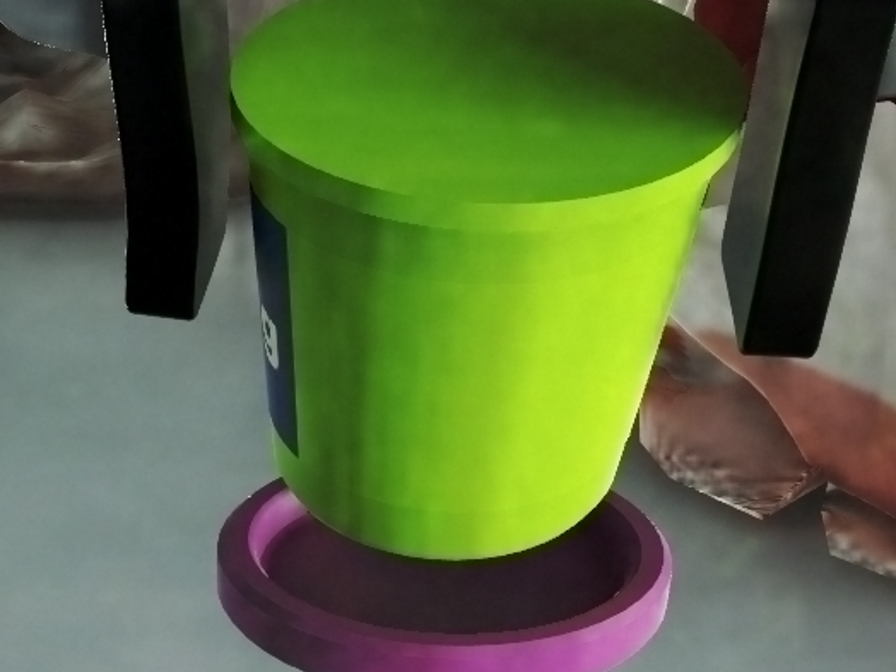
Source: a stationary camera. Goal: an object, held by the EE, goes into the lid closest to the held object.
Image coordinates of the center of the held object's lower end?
[443, 451]
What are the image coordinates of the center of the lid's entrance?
[442, 537]
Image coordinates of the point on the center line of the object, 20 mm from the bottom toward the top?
[453, 305]
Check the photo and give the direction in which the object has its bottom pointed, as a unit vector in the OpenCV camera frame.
[0.01, 0.77, 0.64]
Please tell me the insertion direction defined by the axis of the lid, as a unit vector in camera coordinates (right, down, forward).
[0.00, 0.91, 0.41]
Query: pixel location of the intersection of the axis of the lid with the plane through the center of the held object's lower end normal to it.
[446, 452]
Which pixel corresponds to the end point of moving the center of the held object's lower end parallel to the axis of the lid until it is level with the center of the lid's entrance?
[440, 535]
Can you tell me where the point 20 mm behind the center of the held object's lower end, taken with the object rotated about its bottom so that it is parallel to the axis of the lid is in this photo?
[451, 280]
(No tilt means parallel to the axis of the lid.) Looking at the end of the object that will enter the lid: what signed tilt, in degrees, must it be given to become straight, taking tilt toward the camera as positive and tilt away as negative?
16°
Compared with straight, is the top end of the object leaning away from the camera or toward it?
Toward
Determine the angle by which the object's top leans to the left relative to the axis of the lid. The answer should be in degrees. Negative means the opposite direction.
-1
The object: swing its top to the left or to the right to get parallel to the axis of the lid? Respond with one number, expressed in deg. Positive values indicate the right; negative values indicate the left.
-1
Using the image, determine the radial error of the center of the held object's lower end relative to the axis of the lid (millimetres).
0
